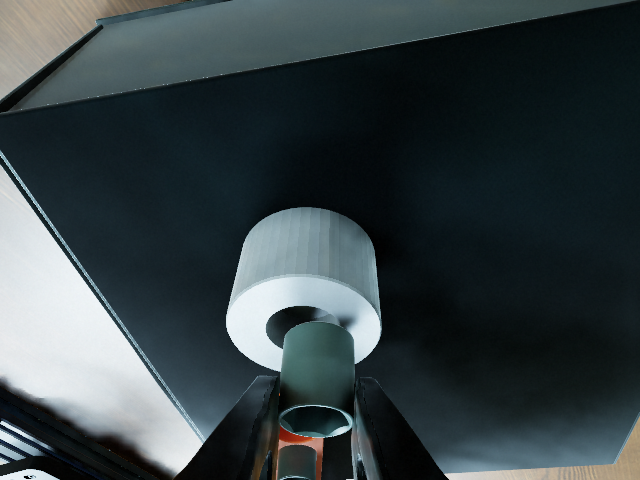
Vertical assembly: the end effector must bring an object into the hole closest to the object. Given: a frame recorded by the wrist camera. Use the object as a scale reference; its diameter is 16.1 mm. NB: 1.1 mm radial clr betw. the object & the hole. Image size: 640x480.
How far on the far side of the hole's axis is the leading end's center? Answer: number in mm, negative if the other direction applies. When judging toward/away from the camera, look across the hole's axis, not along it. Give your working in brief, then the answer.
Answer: Leading end at [319, 340], hole at [303, 331]
Gap along the axis ≈ 4.2 mm
Pushed straight in, it lands at [319, 325]
Its miss has a component of 6.3 px to the near side
Scale that way ≈ 2.68 px/mm
Offset = 6.3 / 2.68 = 2.4 mm
=> -2.4

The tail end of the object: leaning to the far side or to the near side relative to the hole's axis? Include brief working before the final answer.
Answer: If it were straight, the object would be seen about 53° from end-on
It's seen about 58° from end-on
Its tail end leans 58 - 53 = 5° to the far side, so its leading end points to the near side
=> Far side

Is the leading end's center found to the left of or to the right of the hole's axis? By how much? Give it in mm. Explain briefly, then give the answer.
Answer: Leading end at [319, 340], hole at [303, 331]
Gap along the axis ≈ 4.2 mm
Pushed straight in, it lands at [319, 325]
Its miss has a component of 15.8 px right
Scale that way ≈ 4.2 px/mm
Offset = 15.8 / 4.2 = 3.8 mm
=> Right, 3.8 mm
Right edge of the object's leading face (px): [354, 342]
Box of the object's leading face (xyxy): [284, 320, 354, 358]
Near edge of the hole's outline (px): [304, 305]
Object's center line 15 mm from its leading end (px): [316, 402]
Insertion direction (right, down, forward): [0.03, -0.65, 0.76]
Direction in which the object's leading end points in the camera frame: [0.04, -0.71, 0.71]
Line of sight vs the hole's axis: 52°
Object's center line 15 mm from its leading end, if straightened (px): [317, 399]
